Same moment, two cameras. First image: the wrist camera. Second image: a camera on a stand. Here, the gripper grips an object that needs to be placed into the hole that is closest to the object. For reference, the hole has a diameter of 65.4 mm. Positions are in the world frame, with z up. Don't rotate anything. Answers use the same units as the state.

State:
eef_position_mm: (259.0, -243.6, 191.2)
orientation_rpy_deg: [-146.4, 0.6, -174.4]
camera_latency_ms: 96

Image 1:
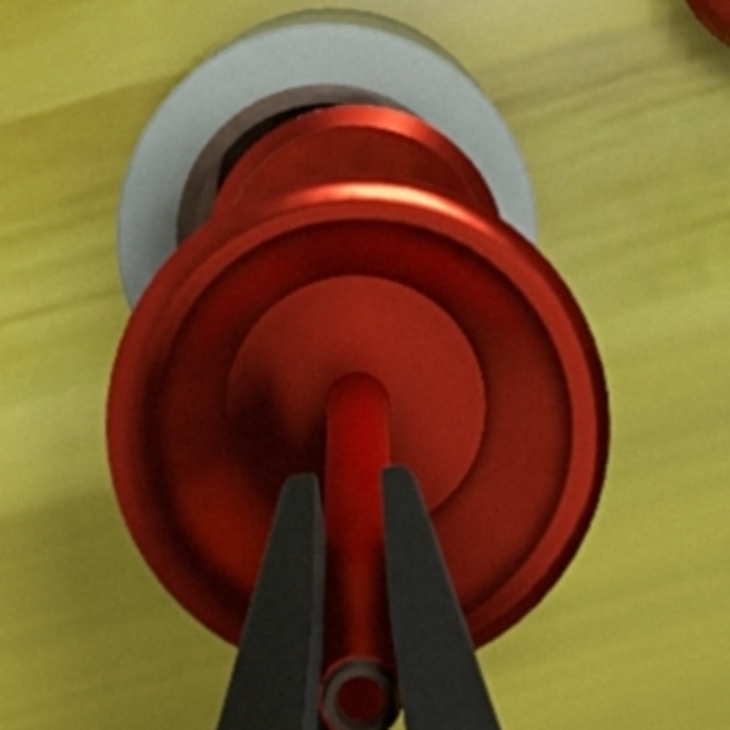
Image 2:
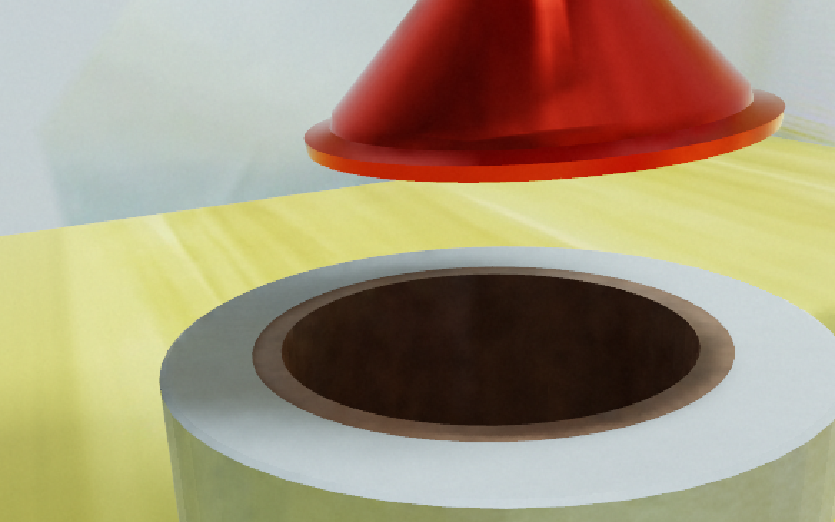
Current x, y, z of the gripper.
(259.0, -243.6, 191.2)
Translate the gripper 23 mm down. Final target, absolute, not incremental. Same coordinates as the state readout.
(259.0, -243.6, 168.2)
